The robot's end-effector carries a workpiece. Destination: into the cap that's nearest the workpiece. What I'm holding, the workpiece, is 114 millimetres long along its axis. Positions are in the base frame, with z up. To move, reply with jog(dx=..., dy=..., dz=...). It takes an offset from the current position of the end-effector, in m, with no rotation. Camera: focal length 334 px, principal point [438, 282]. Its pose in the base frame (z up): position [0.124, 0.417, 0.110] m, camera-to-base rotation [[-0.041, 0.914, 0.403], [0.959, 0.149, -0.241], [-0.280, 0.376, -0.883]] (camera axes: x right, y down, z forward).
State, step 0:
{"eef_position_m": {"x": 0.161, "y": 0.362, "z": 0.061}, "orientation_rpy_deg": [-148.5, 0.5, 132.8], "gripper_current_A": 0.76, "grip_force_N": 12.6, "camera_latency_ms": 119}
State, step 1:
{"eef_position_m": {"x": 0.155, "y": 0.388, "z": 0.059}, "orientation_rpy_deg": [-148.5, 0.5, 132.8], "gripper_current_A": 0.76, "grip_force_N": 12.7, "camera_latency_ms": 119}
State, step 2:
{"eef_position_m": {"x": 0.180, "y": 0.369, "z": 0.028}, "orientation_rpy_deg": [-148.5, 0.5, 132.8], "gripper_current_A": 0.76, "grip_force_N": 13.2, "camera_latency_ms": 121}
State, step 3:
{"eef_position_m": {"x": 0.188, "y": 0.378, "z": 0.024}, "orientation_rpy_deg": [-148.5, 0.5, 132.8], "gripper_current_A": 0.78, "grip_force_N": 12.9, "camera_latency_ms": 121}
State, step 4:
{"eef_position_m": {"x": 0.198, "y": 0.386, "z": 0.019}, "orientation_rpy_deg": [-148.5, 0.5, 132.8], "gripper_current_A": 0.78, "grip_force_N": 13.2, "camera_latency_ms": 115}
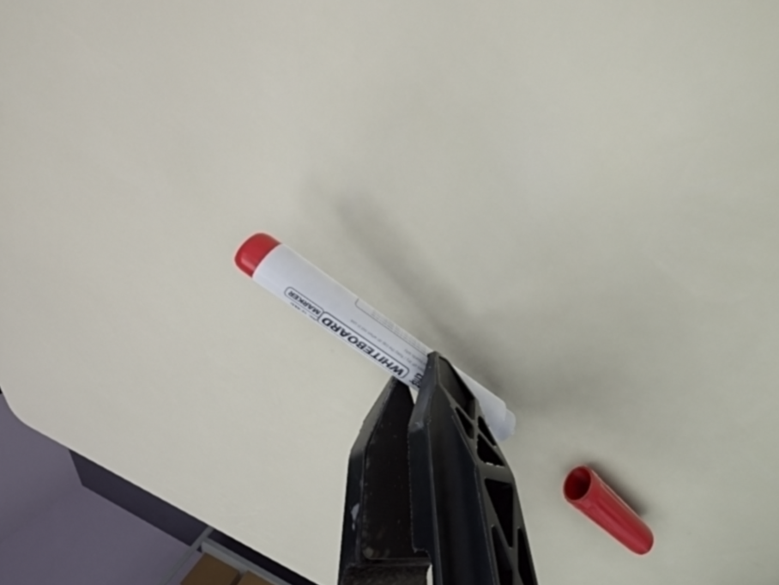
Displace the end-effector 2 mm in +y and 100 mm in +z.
jog(dx=0.000, dy=0.002, dz=0.100)
